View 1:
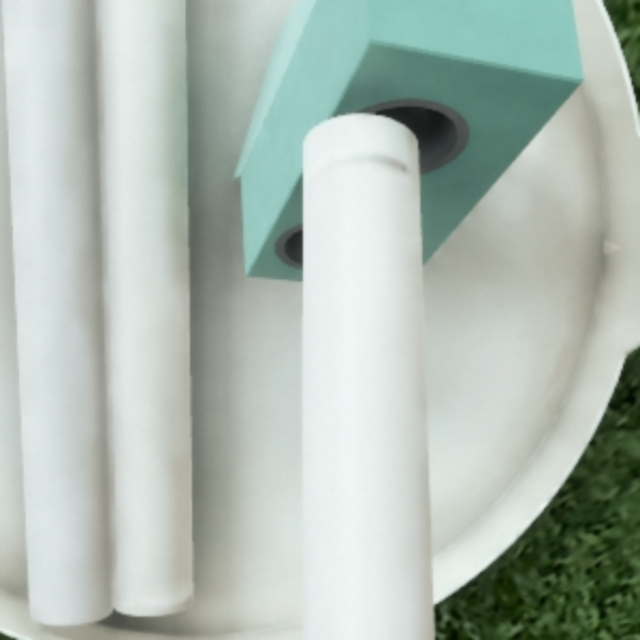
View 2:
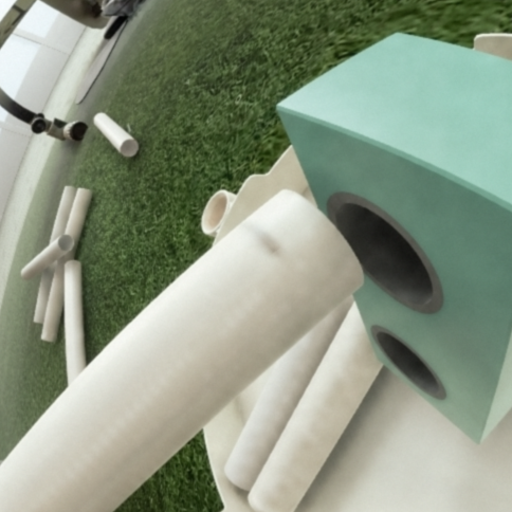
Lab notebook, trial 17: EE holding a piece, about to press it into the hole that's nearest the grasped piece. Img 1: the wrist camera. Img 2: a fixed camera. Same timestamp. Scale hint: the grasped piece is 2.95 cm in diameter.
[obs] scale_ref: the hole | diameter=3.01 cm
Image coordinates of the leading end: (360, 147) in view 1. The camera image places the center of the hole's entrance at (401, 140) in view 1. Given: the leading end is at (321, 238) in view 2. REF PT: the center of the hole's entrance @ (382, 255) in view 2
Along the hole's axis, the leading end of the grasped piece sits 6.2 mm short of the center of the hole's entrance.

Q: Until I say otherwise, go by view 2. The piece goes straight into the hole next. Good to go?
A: Not yet. Swing the piece's tail end 2.8 deg closer to the camera, pivoting on its leading end. Shift the piece 12.5 mm down in the image and 5.5 mm closer to the camera. Then slide it straight in.
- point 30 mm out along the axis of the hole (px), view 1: (411, 242)
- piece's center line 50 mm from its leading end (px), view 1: (363, 327)
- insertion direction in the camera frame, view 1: [-0.08, -0.96, 0.27]
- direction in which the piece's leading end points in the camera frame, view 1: [-0.02, -0.96, 0.27]
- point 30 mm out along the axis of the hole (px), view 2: (287, 345)
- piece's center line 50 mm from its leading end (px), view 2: (162, 379)
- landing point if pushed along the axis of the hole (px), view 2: (340, 222)
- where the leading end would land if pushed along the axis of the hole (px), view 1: (359, 126)
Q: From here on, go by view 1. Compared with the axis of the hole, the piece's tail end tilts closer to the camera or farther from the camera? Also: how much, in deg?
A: closer, 0.3 deg
